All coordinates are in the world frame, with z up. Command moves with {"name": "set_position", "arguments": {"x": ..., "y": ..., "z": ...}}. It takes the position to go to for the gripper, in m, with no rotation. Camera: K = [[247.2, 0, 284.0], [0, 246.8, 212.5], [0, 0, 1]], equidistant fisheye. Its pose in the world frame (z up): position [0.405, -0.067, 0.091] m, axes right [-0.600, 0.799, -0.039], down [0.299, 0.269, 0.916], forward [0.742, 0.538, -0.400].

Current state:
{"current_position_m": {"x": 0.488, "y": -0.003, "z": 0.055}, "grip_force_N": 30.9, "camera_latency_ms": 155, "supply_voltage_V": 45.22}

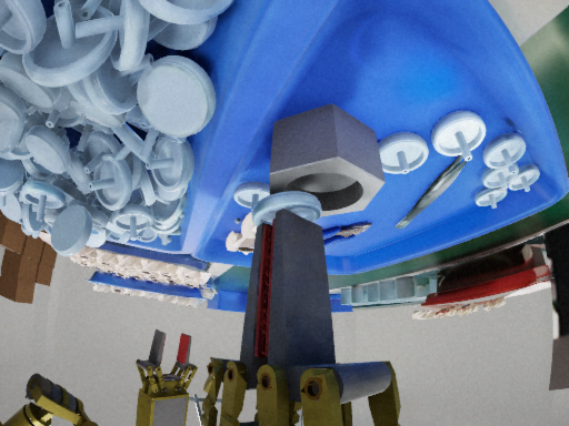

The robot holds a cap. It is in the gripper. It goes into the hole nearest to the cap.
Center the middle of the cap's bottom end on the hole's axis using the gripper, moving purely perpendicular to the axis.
{"name": "set_position", "arguments": {"x": 0.475, "y": 0.009, "z": 0.055}}
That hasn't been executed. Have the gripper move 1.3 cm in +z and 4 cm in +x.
{"name": "set_position", "arguments": {"x": 0.528, "y": -0.003, "z": 0.068}}
